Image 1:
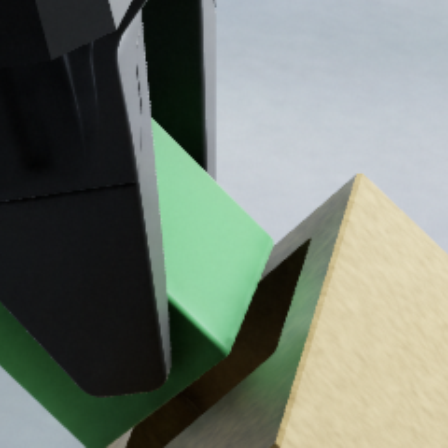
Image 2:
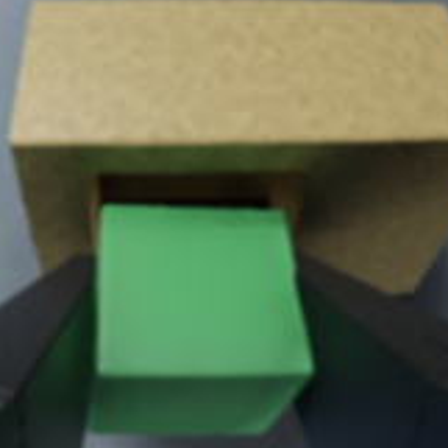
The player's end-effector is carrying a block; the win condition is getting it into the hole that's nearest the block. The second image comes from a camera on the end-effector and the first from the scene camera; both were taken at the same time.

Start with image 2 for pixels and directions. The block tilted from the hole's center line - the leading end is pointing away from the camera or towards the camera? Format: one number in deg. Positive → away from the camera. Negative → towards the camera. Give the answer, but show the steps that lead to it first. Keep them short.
Leading end at (183, 245)
20 mm back along its center line: (190, 354)
If it were straight, that would be at (188, 355)
The difference has a component of 1.1 px towards the camera
At about 2.49 px/mm, that's 1.1 / 2.49 = 0.4 mm
Its back end leans asin(0.4 / 20) = 1° that way, so its leading end points away from the camera
So: 1

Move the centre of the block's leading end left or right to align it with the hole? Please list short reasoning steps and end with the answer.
Leading end at (183, 245), hole at (194, 229)
Gap along the axis ≈ 1.9 mm
Pushed straight in, it lands at (182, 236)
Its miss has a component of 11.9 px left
Scale that way ≈ 5.9 px/mm
Offset = 11.9 / 5.9 = 2.0 mm
So: right

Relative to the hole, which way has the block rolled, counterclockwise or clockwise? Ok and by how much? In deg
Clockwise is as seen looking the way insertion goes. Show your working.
Across its leading end, its midline runs from (99, 242) to (264, 248)
Matched to the hole, that would run from (99, 247) to (266, 242)
So it's rolled about 6° clockwise
So: clockwise, 6°

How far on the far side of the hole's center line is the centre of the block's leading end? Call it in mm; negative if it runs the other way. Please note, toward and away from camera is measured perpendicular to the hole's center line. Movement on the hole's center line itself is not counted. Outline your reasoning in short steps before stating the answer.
Image 2: leading end at (183, 245), hole at (194, 229)
Image 1: leading end at (193, 355), hole at (211, 362)
Let g be the gap along the axis, d the offset away from image 2's camera, and s the offset to the right in image 2
s ≈ -2.0 mm
In image 2 it looks 2.6 mm out along the axis: 0.84 g + 0.55 d + 0.01 s = 2.6
In image 1 it looks 1.0 mm across the axis (down is positive): 0.93 d + 0.36 s = 1.0
Solving: g = 1.9 mm, d = 1.8 mm
So: 1.8
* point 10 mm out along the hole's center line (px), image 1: (156, 310)
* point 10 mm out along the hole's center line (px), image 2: (197, 281)
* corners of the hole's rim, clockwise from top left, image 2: (86, 173), (311, 170), (279, 272), (96, 276)
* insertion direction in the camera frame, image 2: [0.01, -0.73, 0.69]
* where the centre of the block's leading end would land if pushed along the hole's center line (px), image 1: (203, 365)

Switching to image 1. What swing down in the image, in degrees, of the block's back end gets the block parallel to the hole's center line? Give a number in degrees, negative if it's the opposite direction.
1
